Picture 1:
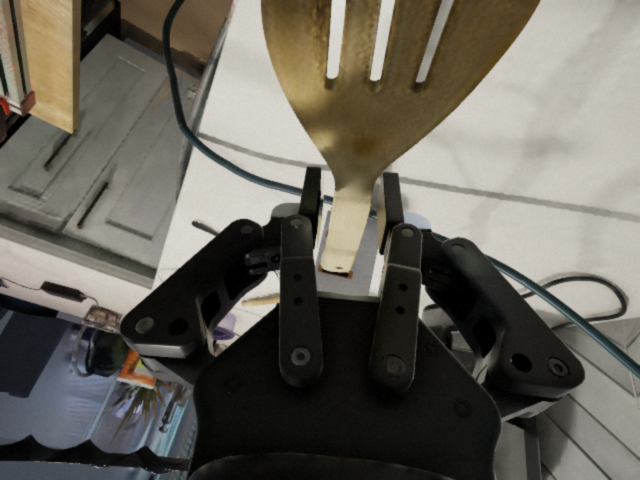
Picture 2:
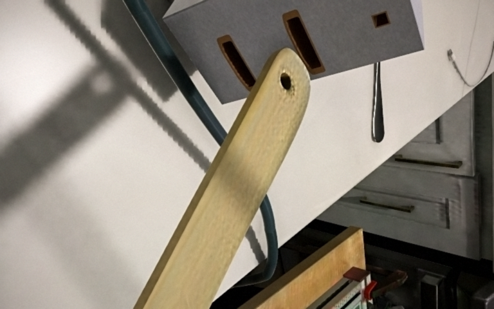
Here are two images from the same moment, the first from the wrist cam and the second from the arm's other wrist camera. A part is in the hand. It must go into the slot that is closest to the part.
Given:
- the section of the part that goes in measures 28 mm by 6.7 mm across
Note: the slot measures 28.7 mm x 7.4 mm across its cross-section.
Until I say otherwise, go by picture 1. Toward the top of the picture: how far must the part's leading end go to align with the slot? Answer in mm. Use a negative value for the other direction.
-0.7
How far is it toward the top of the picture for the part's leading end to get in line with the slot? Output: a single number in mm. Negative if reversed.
-0.7
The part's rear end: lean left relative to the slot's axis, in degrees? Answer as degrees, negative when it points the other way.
-2
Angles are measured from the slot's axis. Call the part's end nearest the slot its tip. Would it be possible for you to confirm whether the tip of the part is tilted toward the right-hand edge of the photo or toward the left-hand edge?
It is tilted toward the left-hand edge.
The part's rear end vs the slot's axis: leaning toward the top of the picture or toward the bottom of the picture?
up
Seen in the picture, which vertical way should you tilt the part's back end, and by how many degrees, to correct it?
Down, 9°
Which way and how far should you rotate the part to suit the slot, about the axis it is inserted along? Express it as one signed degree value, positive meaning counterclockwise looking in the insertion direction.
-7°
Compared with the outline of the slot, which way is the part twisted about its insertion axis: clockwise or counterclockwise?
It's twisted counterclockwise.
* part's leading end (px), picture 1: [335, 269]
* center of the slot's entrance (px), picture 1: [335, 270]
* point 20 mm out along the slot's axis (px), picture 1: [335, 269]
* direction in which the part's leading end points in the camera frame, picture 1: [0.00, 0.31, 0.95]
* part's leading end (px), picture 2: [297, 62]
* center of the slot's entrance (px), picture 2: [303, 44]
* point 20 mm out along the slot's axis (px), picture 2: [296, 70]
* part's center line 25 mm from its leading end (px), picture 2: [279, 99]
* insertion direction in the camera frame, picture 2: [0.23, -0.73, 0.64]
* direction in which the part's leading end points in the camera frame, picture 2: [0.37, -0.75, 0.55]
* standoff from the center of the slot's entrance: 13.6 mm
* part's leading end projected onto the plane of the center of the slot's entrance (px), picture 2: [301, 45]
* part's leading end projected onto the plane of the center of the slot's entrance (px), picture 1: [335, 270]
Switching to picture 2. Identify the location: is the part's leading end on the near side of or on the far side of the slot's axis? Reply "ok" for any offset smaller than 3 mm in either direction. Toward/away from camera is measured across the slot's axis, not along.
ok
